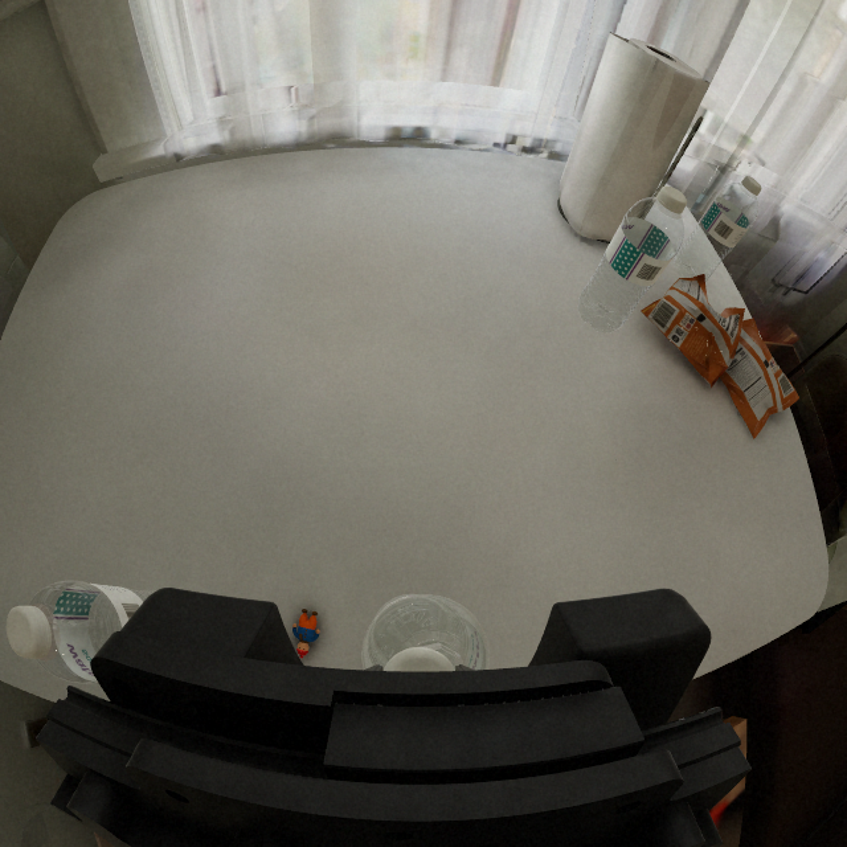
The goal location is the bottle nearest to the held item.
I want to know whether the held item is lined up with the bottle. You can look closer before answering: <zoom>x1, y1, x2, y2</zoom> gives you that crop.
<zoom>340, 570, 500, 730</zoom>
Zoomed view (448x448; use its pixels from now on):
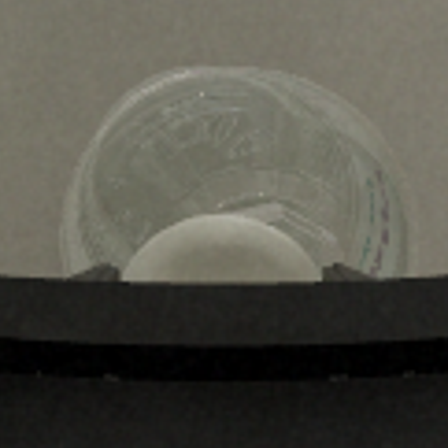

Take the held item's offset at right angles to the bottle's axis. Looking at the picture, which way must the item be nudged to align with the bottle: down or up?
Up

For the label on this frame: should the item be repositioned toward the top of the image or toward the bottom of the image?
Top

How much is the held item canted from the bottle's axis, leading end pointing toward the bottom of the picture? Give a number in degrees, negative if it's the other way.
5

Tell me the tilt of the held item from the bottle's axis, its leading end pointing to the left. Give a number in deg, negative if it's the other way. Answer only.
-4
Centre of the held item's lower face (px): [221, 312]
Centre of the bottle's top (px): [269, 286]
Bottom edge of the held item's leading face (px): [221, 408]
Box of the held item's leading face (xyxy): [116, 213, 326, 408]
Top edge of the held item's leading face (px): [221, 213]
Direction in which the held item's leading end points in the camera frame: [-0.01, 0.47, 0.88]

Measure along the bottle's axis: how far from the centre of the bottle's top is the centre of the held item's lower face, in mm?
Can't tell exactly from nearly end-on: probably 0 to 15 mm. A side view would help.
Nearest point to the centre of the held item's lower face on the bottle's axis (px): [273, 292]
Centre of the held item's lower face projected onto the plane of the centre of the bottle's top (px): [219, 305]
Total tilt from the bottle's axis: 6°
